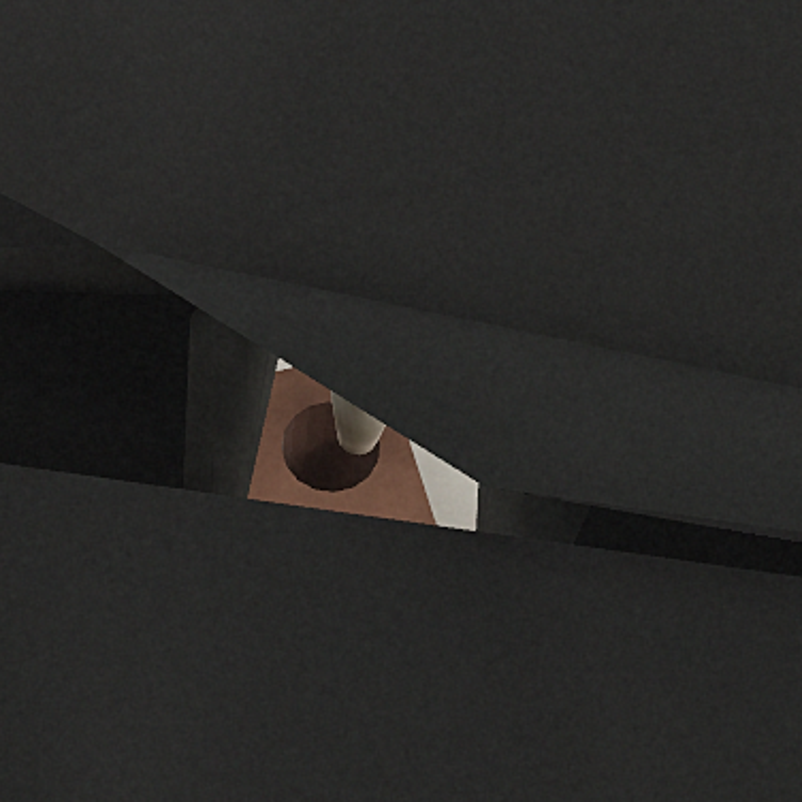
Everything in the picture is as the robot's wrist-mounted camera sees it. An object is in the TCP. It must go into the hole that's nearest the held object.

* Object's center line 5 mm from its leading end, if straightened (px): (360, 418)
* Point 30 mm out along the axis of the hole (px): (346, 321)
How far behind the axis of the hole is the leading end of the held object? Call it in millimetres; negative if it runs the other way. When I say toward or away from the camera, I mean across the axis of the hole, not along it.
0.0
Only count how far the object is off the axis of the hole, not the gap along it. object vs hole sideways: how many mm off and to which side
3.3 mm, right
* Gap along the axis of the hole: 3.2 mm
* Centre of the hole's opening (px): (331, 446)
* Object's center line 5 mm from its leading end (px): (360, 415)
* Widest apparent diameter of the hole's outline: 99 px
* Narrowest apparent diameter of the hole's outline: 89 px
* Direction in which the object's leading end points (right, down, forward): [-0.11, 0.73, 0.67]
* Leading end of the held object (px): (357, 437)
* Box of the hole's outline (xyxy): [282, 402, 379, 491]
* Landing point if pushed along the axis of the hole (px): (355, 449)
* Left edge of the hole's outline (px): (281, 439)
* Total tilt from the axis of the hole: 5 deg
